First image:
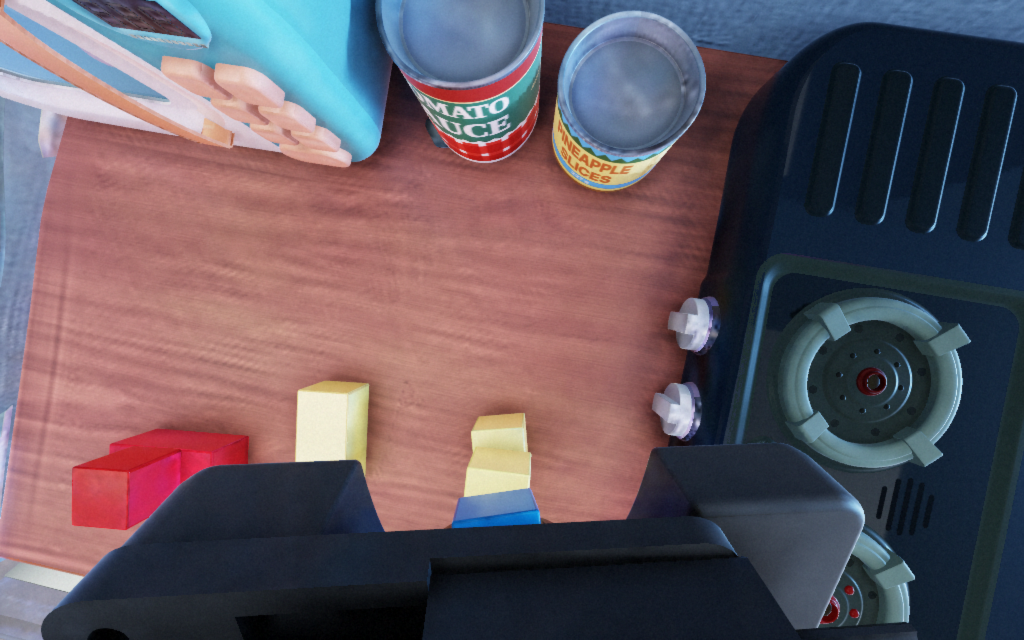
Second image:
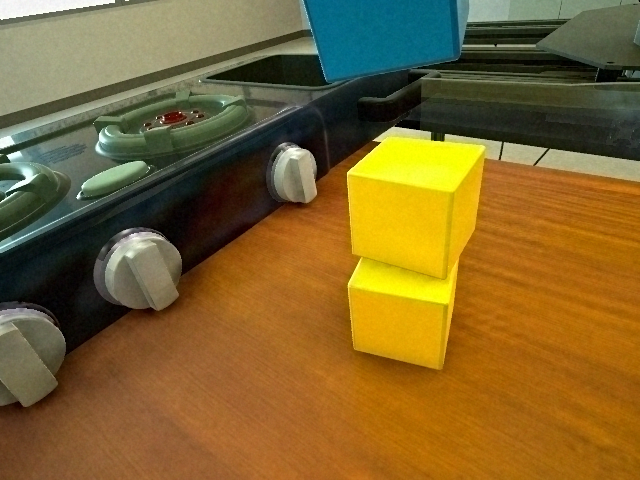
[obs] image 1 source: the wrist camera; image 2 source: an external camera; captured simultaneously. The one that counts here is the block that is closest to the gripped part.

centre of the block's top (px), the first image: (495, 501)
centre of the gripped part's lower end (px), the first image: (498, 530)
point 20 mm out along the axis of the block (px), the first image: (491, 524)
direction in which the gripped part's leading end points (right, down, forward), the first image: [-0.06, 0.17, 0.98]
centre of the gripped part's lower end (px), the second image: (399, 47)
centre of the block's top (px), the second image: (416, 158)
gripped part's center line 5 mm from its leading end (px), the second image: (395, 25)
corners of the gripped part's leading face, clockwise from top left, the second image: (356, 38), (469, 12), (460, 60), (325, 85)
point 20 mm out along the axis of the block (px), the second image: (418, 84)
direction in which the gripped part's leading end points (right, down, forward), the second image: [0.30, 0.70, 0.65]
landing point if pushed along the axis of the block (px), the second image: (399, 161)
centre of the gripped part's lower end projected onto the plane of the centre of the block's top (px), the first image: (503, 495)
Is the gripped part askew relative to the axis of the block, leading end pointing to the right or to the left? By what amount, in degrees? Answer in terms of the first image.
left, 4°
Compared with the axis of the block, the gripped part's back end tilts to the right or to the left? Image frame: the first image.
right
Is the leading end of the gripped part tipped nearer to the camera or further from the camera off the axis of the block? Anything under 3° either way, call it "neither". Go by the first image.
further
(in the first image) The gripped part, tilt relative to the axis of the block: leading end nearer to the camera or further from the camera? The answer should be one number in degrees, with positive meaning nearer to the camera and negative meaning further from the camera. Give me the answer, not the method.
-12
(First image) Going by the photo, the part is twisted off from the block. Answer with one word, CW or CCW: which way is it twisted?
CCW
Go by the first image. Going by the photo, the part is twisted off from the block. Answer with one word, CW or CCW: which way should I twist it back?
CW
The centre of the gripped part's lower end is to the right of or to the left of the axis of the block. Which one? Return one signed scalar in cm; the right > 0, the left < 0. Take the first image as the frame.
0.33
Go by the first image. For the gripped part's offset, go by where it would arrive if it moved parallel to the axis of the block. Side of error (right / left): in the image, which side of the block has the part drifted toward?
Right
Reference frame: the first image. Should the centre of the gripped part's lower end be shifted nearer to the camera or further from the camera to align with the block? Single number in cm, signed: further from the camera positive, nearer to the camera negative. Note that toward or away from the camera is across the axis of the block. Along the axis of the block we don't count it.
0.37
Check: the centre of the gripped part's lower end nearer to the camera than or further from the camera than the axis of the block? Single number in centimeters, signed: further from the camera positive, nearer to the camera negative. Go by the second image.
-0.19
